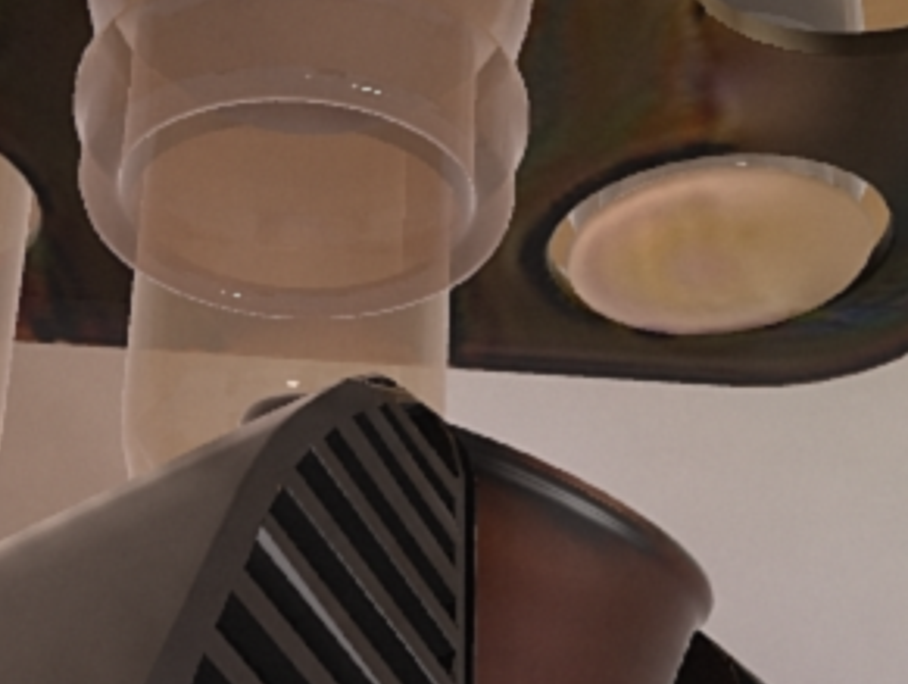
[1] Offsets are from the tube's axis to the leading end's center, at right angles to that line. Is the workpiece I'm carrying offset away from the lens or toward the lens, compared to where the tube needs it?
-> It's offset away from the lens.

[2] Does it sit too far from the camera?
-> Yes.

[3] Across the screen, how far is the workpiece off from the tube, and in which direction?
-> 11 mm to the right

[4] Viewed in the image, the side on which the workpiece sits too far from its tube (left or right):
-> Right

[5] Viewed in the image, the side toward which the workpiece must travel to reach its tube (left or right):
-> Left

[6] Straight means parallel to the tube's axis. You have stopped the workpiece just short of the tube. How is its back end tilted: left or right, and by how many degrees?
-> Left, 20.6°

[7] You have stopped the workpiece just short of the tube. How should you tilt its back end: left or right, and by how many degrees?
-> Right, 20.6°

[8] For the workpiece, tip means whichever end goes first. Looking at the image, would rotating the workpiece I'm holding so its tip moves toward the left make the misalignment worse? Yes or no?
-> No

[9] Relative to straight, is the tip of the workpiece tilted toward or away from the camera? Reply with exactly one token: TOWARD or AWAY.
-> TOWARD

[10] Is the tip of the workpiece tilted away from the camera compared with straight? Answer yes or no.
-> no
